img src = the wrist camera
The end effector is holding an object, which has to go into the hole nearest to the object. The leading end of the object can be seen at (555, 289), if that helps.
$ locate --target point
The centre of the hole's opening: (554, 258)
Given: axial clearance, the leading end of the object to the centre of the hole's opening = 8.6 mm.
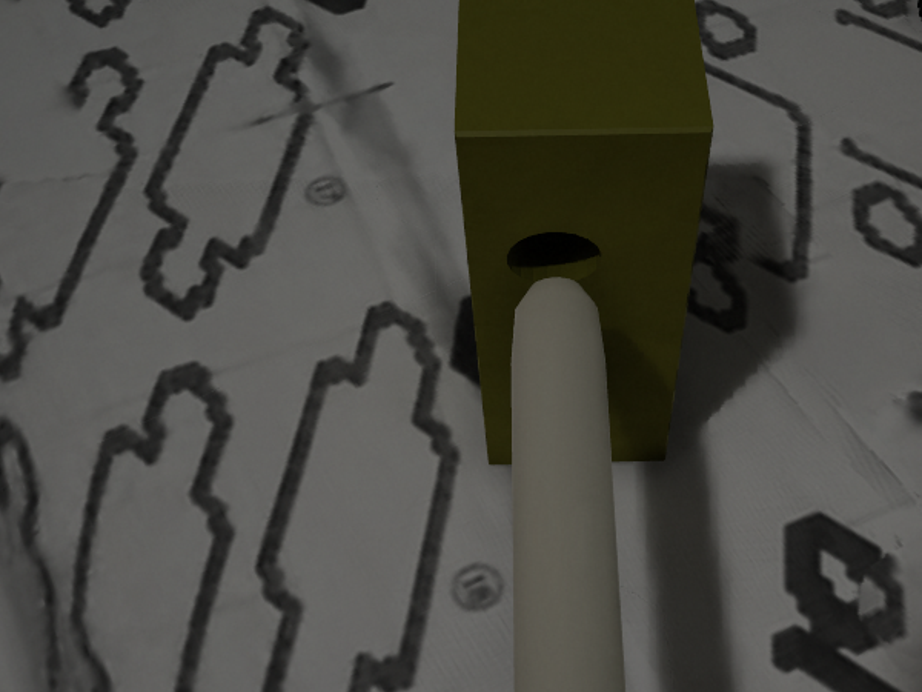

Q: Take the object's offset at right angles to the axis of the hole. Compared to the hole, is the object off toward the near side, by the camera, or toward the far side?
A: Toward the near side, 3 mm.

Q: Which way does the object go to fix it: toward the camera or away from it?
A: Away from the camera, 3 mm.

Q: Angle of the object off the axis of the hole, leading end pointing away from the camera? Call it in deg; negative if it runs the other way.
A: 1

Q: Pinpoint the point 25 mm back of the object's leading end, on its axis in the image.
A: (561, 441)

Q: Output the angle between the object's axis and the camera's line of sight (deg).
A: 48

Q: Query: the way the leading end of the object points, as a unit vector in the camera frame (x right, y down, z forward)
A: [-0.03, -0.82, 0.57]

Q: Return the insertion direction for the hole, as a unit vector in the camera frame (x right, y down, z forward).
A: [-0.03, -0.83, 0.56]

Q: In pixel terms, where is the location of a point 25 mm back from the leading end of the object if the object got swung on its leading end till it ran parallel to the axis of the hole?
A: (560, 442)

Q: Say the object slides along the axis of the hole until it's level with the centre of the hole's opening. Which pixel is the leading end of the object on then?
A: (554, 243)

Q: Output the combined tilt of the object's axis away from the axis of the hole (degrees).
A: 1
